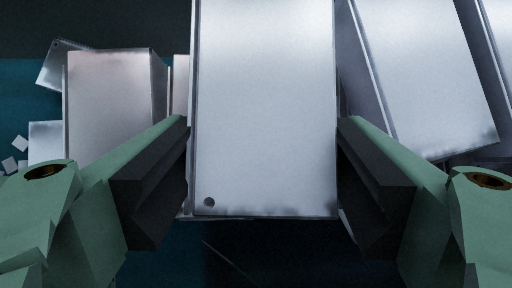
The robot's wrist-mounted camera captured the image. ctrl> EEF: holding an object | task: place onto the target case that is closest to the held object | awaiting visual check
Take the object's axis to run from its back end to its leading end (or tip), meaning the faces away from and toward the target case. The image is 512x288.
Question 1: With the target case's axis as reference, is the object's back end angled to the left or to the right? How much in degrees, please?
left, 5 deg
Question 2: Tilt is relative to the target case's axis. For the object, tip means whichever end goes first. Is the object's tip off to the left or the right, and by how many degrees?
The right, 5°
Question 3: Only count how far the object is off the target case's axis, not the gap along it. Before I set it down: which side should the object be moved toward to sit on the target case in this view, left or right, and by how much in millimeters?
Right, 24 millimeters
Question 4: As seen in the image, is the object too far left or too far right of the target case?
Too far left
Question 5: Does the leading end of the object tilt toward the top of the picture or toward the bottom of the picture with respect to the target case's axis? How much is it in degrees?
down, 1 deg
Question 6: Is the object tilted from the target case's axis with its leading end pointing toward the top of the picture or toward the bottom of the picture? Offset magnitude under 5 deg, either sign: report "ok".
ok
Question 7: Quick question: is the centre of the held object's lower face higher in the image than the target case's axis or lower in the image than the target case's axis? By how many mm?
lower, 5 mm
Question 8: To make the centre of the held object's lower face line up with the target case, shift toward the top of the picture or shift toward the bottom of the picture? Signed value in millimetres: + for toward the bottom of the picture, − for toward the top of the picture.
-5
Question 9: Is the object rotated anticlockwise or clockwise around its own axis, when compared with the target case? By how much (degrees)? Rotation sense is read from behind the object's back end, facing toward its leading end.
0 deg
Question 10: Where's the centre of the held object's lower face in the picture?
(263, 103)
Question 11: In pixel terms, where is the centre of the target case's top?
(299, 107)
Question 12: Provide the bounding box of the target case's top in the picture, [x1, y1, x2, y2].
[258, 29, 341, 190]
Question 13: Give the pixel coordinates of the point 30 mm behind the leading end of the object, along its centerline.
(261, 82)
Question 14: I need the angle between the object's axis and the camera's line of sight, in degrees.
15 deg
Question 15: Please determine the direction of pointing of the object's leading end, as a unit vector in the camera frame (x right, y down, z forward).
[0.06, 0.09, 0.99]
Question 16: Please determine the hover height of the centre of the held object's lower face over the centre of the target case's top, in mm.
29 mm
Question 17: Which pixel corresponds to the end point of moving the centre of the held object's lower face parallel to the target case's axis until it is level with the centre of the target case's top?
(260, 115)
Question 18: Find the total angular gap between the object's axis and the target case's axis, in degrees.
5 deg
